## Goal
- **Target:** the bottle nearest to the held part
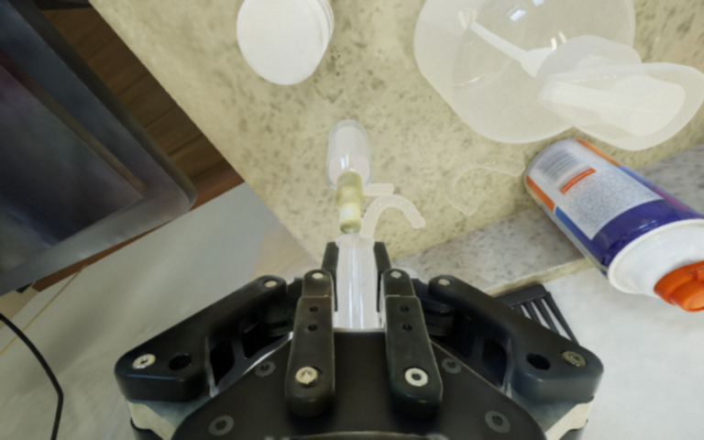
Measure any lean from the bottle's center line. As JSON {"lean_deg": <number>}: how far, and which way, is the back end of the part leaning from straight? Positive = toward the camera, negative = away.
{"lean_deg": -25}
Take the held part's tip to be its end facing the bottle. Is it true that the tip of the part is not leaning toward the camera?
No
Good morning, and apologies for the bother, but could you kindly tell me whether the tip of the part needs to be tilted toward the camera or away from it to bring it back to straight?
Away
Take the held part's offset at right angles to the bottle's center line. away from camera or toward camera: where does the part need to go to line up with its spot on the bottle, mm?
toward camera, 5.4 mm
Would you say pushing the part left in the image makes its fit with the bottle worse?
No
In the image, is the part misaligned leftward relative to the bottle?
No
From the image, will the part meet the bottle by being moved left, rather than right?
Yes
